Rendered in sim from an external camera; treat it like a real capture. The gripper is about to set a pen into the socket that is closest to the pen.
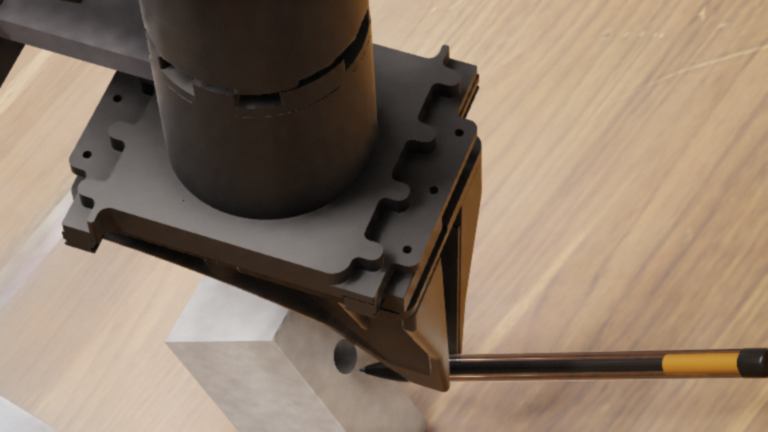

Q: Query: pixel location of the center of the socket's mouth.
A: x=345, y=356

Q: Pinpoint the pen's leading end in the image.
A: x=359, y=370

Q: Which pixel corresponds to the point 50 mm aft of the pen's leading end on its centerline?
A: x=492, y=367

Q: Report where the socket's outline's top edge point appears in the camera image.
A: x=345, y=338

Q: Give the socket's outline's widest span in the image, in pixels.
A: 36 px

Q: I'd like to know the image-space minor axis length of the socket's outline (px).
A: 23 px

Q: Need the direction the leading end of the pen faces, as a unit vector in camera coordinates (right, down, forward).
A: [-0.78, 0.05, 0.62]

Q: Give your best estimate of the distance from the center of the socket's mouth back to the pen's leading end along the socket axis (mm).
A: 0.8 mm

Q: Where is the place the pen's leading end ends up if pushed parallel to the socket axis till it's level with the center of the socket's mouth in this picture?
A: x=358, y=370

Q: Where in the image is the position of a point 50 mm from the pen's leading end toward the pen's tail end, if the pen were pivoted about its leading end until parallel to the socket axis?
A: x=490, y=369

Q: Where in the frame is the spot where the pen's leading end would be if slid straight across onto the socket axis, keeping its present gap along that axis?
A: x=347, y=356

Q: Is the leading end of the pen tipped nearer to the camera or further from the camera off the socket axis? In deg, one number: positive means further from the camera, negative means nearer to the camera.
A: -1

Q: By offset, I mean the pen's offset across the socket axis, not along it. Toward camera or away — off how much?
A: 5.9 mm away from the camera.

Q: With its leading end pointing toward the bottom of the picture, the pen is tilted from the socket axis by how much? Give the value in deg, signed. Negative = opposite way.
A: 1

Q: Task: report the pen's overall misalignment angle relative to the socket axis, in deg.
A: 1 degree
